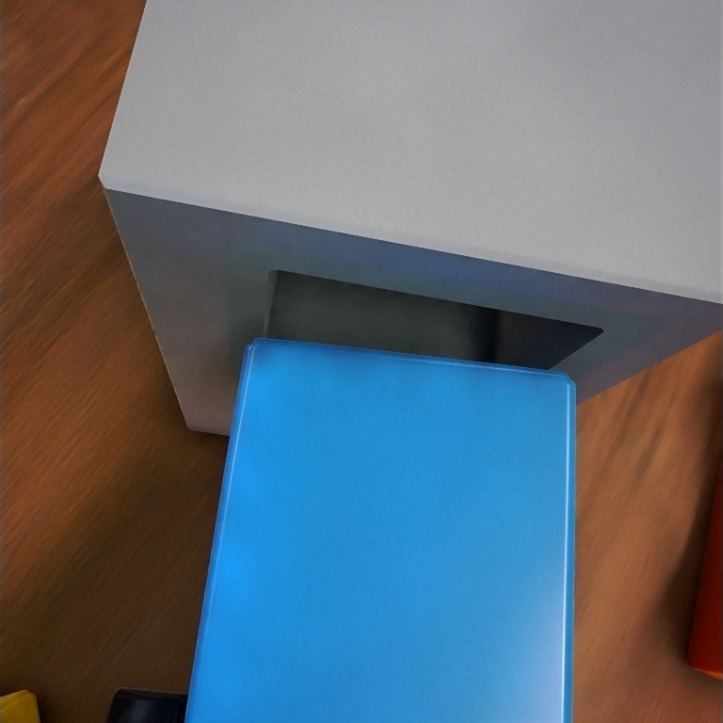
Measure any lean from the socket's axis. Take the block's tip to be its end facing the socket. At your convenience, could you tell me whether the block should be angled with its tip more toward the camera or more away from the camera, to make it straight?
Away
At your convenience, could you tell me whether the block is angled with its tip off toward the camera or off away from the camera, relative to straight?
Toward
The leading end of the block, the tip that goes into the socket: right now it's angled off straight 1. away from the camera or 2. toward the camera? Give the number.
2
